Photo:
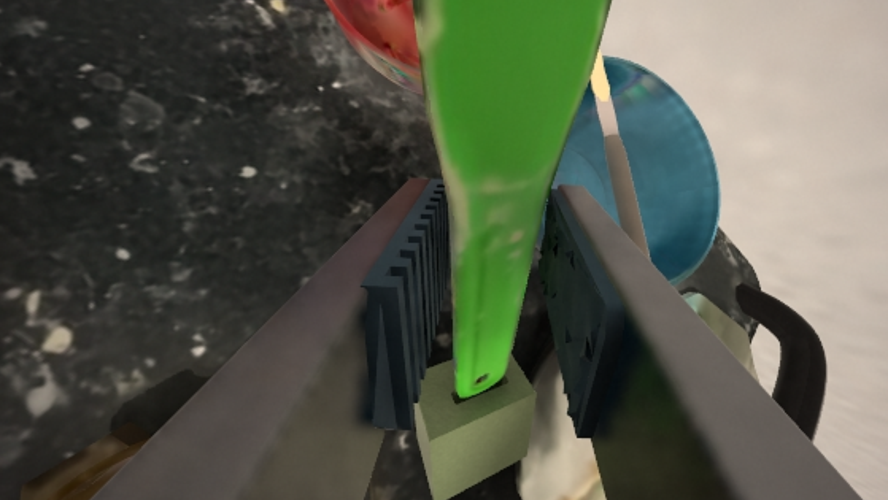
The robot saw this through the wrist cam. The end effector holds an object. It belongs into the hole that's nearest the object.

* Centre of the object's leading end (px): x=480, y=387
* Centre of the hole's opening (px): x=480, y=387
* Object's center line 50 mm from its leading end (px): x=489, y=311
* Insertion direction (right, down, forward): [-0.05, 0.90, 0.44]
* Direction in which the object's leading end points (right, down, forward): [-0.08, 0.76, 0.64]
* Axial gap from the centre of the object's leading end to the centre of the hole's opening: 2.7 mm
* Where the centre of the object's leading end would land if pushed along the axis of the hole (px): x=480, y=392
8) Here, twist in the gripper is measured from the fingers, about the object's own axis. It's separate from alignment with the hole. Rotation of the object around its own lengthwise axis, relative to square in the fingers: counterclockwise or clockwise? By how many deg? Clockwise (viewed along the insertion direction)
Counterclockwise, 29°
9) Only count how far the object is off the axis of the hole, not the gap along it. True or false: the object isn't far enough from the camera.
True
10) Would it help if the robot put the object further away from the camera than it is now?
Yes
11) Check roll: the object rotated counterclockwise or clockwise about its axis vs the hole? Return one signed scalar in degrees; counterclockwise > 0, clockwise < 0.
2
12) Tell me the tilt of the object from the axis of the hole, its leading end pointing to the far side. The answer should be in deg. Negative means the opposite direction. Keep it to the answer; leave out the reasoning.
14
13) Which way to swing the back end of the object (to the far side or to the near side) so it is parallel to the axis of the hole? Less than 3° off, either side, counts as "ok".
Far side
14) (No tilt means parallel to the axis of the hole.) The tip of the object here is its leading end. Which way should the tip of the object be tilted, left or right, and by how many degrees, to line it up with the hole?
Right, 2 degrees
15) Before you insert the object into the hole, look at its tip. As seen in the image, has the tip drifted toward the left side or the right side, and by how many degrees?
The left side, 2 degrees
